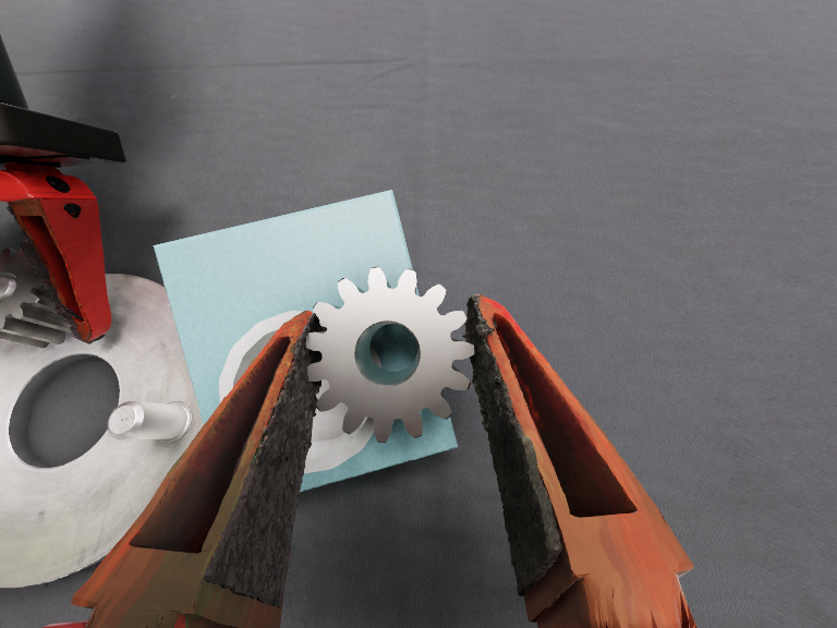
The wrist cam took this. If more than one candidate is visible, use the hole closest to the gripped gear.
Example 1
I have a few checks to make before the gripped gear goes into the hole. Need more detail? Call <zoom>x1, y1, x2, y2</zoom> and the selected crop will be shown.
<zoom>110, 140, 560, 590</zoom>
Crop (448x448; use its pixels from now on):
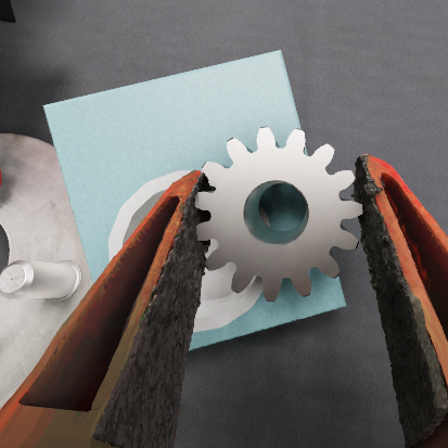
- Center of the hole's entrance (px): (192, 251)
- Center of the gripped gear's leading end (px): (282, 206)
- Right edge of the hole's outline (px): (261, 250)
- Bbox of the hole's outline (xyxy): [123, 183, 261, 318]
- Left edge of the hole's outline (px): (121, 252)
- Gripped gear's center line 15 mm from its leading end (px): (279, 210)
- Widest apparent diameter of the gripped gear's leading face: 134 px
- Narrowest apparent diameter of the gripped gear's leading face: 132 px
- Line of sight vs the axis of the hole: 20°
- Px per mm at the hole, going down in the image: 3.0
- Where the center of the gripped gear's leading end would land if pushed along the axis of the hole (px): (282, 204)
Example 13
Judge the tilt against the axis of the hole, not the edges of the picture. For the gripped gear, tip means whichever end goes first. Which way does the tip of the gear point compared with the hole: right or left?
Right
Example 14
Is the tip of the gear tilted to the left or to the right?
The tip is tilted to the right.
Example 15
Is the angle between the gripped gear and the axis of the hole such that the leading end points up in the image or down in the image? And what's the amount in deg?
3° down
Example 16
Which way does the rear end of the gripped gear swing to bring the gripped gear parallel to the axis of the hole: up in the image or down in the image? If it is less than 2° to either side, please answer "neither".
Down
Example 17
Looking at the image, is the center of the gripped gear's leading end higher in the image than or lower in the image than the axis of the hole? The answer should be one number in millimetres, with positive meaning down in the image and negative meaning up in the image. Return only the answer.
-15
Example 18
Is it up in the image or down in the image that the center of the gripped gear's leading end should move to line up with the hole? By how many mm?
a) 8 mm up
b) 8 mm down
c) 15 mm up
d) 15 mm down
d
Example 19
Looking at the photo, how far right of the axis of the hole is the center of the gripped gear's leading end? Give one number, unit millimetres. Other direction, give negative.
30
